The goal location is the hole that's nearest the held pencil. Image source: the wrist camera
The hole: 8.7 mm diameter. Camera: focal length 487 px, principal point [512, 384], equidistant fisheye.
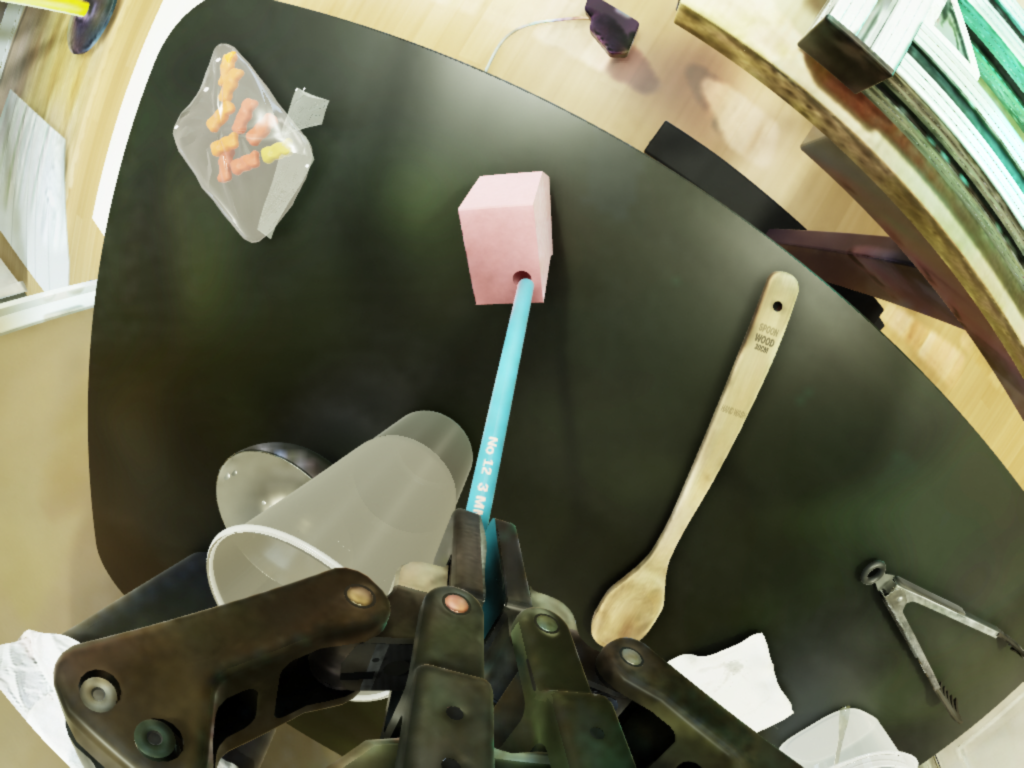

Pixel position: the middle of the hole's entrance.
[522, 279]

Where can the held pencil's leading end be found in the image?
[526, 283]

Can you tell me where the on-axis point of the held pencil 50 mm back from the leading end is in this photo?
[509, 361]

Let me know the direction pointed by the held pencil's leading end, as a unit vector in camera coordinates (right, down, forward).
[0.15, -0.73, 0.67]

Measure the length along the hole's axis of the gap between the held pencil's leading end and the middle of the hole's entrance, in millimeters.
4.3 mm

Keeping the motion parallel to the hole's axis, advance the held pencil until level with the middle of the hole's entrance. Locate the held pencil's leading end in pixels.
[527, 279]

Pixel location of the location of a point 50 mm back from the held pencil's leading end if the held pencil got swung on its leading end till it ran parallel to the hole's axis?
[511, 350]

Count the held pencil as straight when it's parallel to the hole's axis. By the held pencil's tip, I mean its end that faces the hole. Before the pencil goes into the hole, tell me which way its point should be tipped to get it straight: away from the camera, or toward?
Away

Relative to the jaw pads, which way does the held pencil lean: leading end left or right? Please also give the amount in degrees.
0°

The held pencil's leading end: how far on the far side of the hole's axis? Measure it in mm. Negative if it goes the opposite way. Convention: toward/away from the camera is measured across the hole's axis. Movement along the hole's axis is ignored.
-0.5

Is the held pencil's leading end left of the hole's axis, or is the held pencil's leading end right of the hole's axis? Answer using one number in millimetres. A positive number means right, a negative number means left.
+2.4
